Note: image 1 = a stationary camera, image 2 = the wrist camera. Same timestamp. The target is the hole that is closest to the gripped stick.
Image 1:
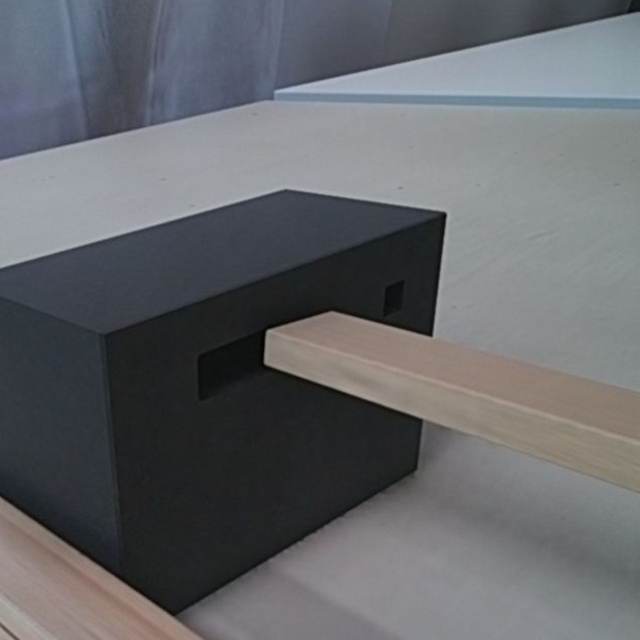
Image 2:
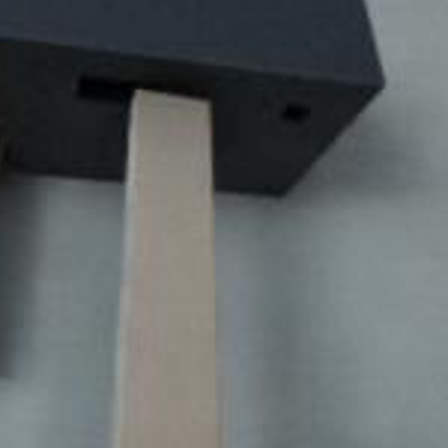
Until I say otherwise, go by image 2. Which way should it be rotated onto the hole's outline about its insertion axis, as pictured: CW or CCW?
CCW
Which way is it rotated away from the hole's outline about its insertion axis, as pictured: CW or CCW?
CW
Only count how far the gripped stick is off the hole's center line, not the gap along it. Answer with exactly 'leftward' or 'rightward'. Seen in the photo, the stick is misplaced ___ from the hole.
rightward
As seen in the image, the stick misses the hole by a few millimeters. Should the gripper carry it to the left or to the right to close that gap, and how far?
To the left, 12.0 mm
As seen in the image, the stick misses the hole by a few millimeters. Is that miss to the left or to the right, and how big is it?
To the right, 12.0 mm
